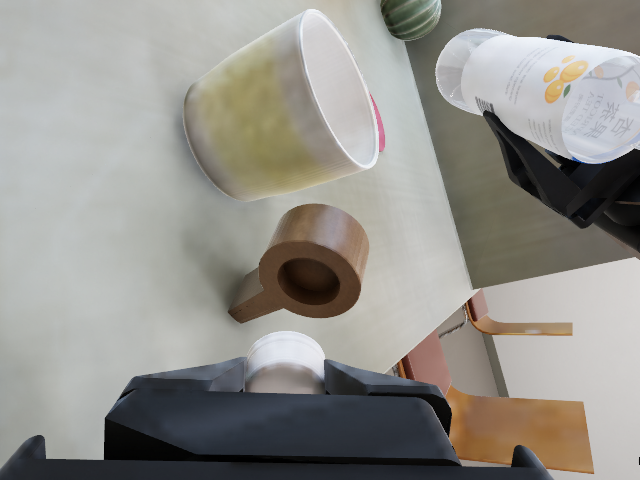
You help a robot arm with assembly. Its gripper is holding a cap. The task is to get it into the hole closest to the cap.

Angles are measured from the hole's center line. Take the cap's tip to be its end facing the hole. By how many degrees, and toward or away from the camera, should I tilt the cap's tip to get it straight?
17 degrees, toward the camera.
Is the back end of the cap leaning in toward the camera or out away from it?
toward
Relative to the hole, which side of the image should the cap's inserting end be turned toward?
Right
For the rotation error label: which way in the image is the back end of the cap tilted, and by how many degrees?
Right, 11°
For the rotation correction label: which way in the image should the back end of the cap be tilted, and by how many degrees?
Left, 11°
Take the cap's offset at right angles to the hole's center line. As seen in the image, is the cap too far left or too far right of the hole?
Too far right
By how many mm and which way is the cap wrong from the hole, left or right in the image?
1.9 mm right
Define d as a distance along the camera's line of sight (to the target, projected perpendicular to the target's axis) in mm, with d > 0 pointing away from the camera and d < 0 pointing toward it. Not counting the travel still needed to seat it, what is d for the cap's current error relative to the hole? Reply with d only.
-10.1
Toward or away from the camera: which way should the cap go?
Away from the camera
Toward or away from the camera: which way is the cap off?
Toward the camera
